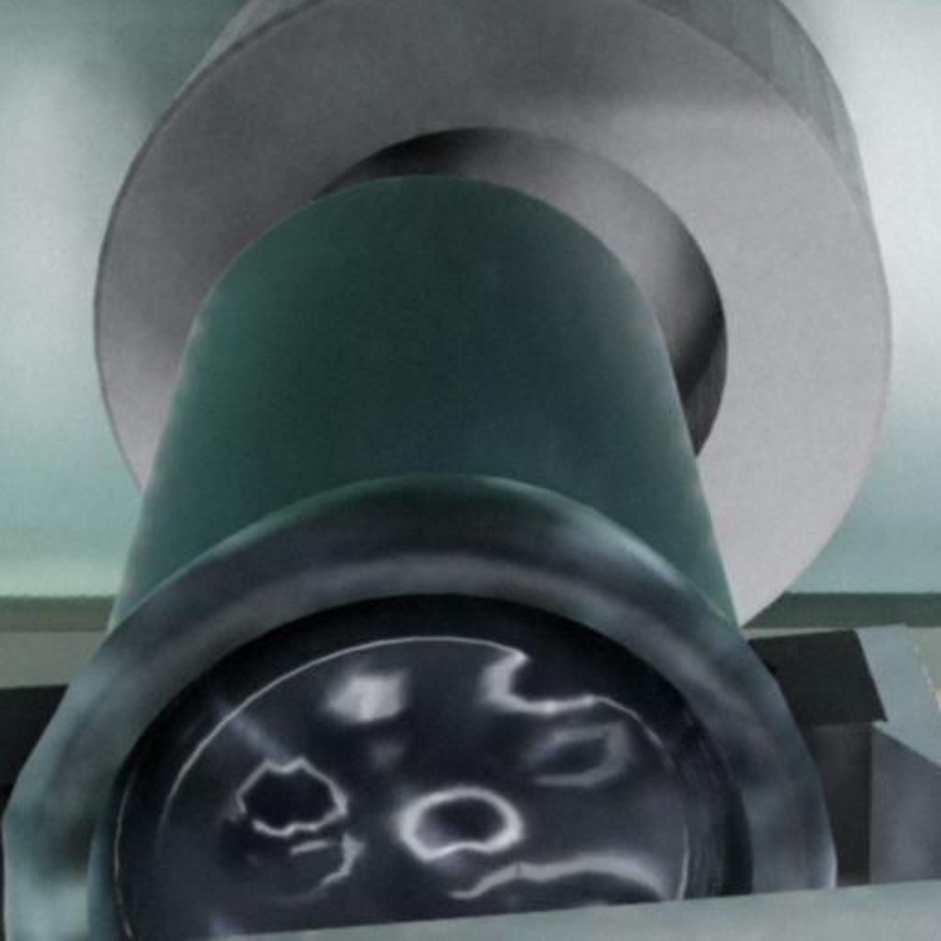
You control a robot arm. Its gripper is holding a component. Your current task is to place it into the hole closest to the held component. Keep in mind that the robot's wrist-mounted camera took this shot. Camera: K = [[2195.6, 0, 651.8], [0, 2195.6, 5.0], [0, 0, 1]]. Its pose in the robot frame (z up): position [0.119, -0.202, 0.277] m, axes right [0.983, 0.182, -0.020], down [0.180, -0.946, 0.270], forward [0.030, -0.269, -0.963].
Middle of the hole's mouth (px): x=491, y=351
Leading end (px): x=427, y=396
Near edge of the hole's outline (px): x=544, y=134
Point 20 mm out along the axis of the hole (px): x=476, y=419
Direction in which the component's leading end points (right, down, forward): [-0.10, -0.25, 0.96]
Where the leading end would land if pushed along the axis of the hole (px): x=446, y=323
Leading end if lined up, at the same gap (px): x=475, y=425
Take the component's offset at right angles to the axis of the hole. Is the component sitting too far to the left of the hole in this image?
Yes
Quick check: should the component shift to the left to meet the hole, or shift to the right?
It should shift to the right.
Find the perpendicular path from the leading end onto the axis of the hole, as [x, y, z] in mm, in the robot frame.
[6.4, -2.7, 0.0]
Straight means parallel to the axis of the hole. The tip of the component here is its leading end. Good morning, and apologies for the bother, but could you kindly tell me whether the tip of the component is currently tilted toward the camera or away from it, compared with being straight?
Away
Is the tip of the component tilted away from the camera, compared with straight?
Yes
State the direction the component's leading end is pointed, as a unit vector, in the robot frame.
[-0.11, -0.04, -0.99]
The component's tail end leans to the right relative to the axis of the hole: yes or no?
Yes
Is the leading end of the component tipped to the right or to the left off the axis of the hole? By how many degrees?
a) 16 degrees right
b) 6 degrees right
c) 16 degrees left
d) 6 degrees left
d
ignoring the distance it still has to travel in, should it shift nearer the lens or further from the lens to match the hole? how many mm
further from the lens, 2.3 mm
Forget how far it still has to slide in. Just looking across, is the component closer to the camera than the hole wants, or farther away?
closer
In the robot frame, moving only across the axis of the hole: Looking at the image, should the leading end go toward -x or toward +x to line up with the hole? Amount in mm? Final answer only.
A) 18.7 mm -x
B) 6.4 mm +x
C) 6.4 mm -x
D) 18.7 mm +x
B
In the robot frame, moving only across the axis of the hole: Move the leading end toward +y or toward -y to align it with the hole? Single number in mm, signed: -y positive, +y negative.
2.7
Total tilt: 7 degrees
